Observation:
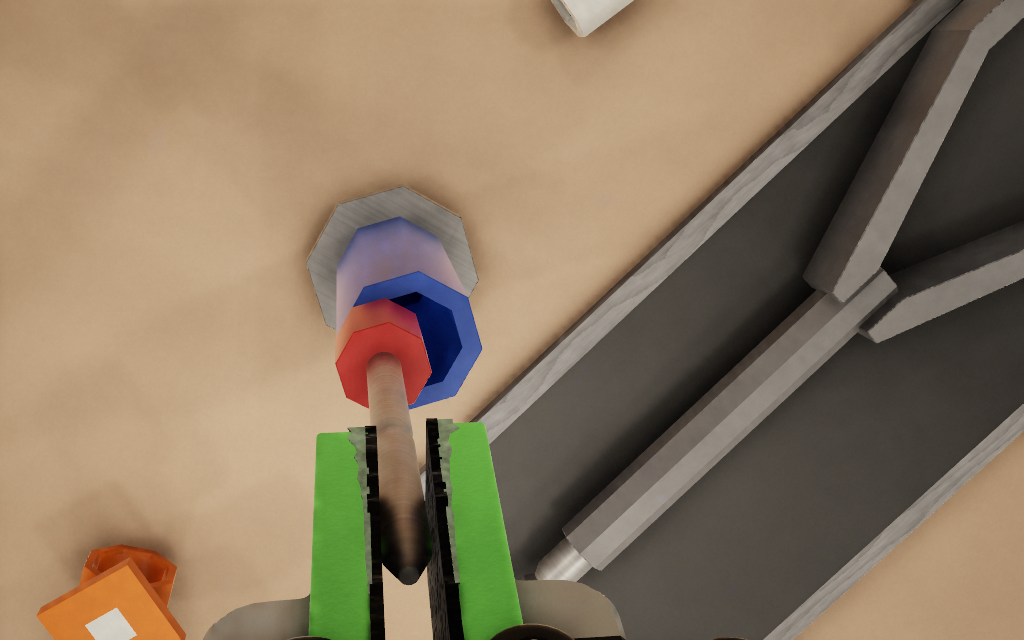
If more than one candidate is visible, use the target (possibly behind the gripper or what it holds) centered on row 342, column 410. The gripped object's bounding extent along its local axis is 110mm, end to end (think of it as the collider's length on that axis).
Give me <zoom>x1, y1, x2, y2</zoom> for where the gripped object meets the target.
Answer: <zoom>170, 210, 500, 540</zoom>
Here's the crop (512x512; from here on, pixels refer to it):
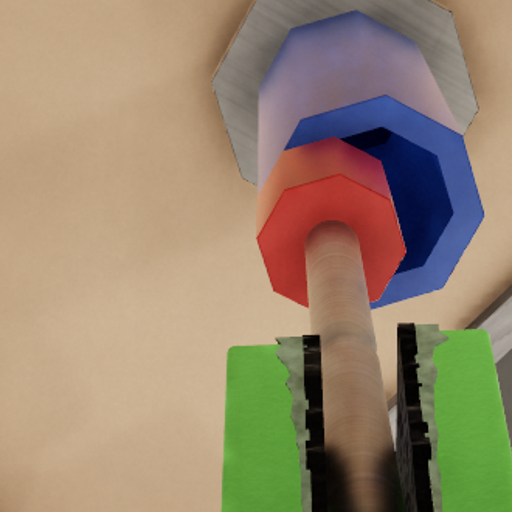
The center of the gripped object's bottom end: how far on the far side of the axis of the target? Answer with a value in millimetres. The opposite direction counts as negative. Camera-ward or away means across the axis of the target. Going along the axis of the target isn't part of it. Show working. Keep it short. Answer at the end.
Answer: Leading end at (326, 202), target at (373, 205)
Gap along the axis ≈ 1.0 mm
Pushed straight in, it lands at (326, 201)
Its miss has a component of 13.6 px nearer to the camera
Scale that way ≈ 6.8 px/mm
Offset = 13.6 / 6.8 = 2.0 mm
Answer: -2.0
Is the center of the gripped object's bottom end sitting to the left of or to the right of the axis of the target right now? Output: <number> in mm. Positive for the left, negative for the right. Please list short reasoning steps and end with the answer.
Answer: Leading end at (326, 202), target at (373, 205)
Gap along the axis ≈ 1.0 mm
Pushed straight in, it lands at (326, 201)
Its miss has a component of 44.9 px to the left
Scale that way ≈ 7.09 px/mm
Offset = 44.9 / 7.09 = 6.3 mm
Answer: 6.3
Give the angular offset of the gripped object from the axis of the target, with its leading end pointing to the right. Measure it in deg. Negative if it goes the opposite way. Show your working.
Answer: Leading end at (326, 202)
50 mm back along its center line: (340, 320)
If it were straight, that would be at (342, 316)
The difference has a component of 2.5 px to the left
At about 8.88 px/mm, that's 2.5 / 8.88 = 0.3 mm
Its tail end leans asin(0.3 / 50) = 0° that way
Answer: 0
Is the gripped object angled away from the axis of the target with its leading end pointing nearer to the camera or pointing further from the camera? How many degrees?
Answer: 0°
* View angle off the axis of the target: 16°
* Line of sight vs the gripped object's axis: 16°
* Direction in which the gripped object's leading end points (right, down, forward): [-0.14, -0.25, 0.96]
